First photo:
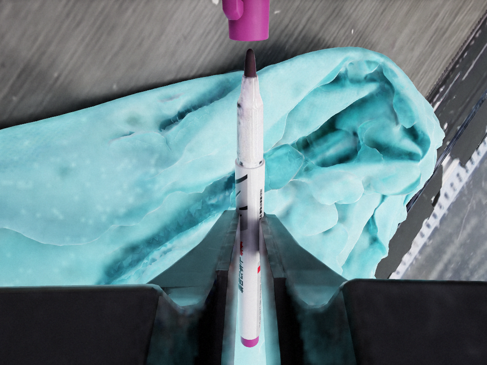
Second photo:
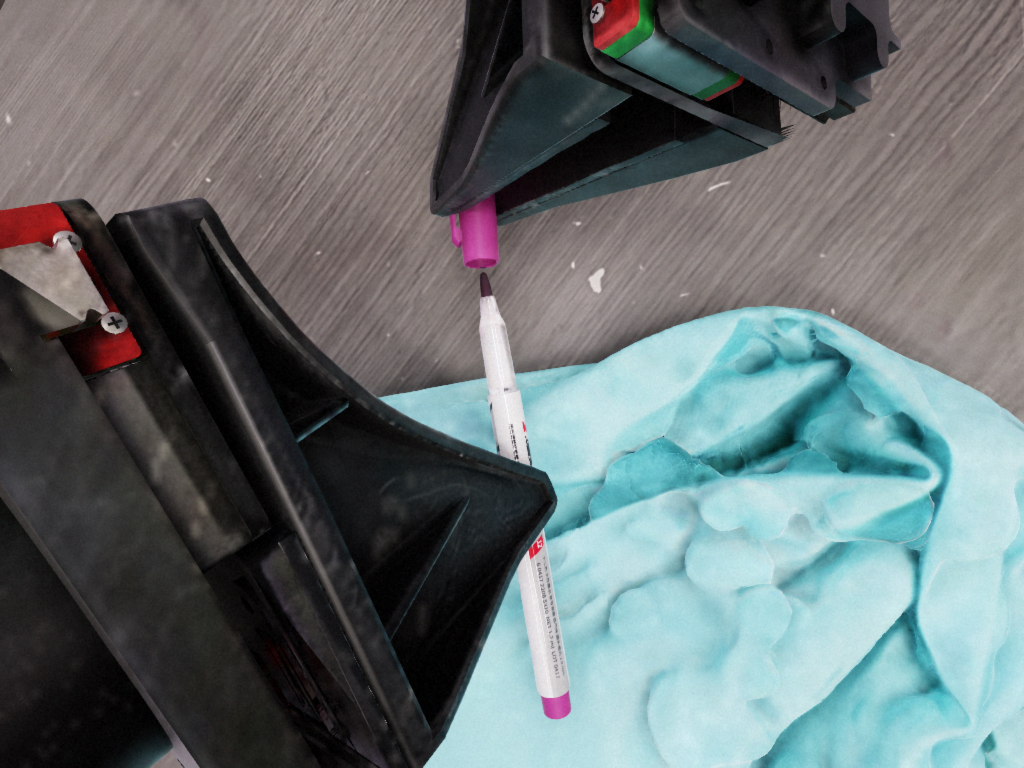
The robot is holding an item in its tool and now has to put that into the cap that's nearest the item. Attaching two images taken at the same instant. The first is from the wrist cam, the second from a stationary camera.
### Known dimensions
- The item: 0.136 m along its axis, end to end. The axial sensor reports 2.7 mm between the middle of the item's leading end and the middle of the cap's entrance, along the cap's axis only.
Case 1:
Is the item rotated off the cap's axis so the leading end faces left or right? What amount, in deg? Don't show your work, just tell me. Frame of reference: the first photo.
0°
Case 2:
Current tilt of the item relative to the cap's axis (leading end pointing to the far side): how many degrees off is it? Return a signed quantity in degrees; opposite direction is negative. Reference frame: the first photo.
-8
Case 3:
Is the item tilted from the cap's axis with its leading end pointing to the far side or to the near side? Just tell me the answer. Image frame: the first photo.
Near side
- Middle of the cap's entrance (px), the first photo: (248, 38)
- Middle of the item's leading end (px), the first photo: (250, 48)
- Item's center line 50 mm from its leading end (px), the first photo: (249, 193)
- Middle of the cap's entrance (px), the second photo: (481, 263)
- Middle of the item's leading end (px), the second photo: (482, 272)
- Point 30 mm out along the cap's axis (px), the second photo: (489, 363)
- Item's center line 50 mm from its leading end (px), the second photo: (511, 436)
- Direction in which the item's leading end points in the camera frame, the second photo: [-0.17, -0.98, -0.05]
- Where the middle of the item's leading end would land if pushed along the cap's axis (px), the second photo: (482, 263)
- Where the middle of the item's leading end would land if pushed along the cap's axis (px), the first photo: (250, 38)
